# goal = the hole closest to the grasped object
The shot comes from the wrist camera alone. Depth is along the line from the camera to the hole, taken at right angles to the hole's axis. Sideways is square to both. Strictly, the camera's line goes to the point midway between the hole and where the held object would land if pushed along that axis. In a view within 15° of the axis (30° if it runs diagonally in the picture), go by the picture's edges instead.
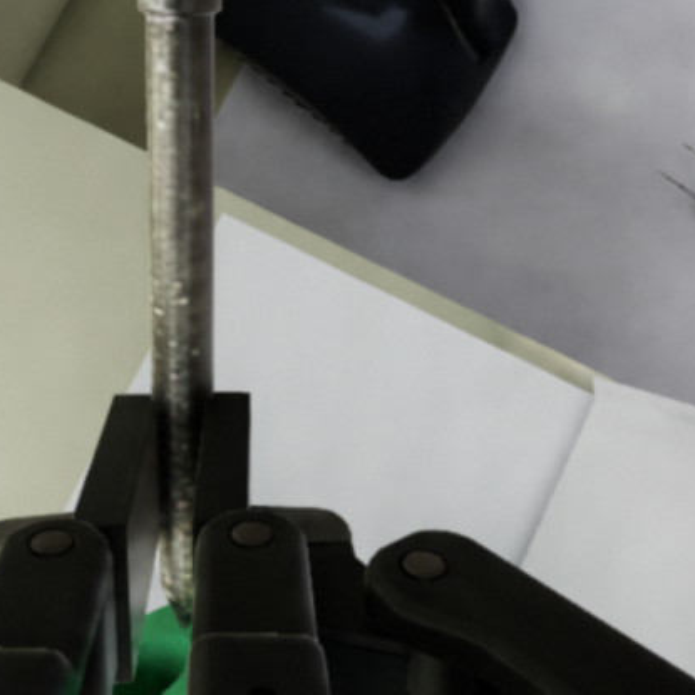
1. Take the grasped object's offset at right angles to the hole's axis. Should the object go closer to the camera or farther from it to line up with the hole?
Closer
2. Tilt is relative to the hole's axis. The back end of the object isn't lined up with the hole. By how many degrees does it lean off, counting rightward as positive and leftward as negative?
+24°
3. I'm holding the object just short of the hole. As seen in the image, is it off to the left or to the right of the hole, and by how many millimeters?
To the right, 7.7 mm
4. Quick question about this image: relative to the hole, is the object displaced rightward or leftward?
It's displaced rightward.
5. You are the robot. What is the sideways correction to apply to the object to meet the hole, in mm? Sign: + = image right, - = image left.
-7.7 mm
